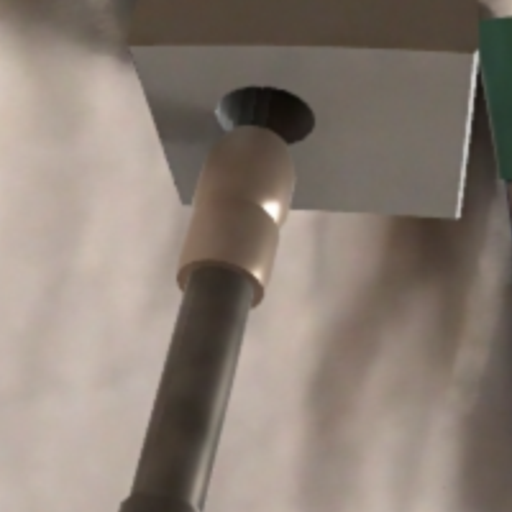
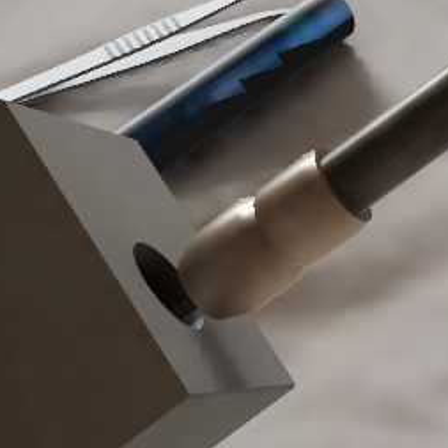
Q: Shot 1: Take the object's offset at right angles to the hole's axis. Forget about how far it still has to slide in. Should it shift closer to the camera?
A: Yes
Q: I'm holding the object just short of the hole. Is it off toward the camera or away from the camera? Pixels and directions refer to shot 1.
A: It's off away from the camera.
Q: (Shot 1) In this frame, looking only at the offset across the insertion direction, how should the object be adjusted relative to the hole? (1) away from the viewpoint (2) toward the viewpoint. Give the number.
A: 2
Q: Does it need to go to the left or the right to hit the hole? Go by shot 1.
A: right
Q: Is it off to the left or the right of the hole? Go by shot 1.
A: left
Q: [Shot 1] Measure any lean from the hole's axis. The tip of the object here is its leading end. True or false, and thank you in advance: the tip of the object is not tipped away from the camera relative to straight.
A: False
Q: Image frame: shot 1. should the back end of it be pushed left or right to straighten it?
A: right
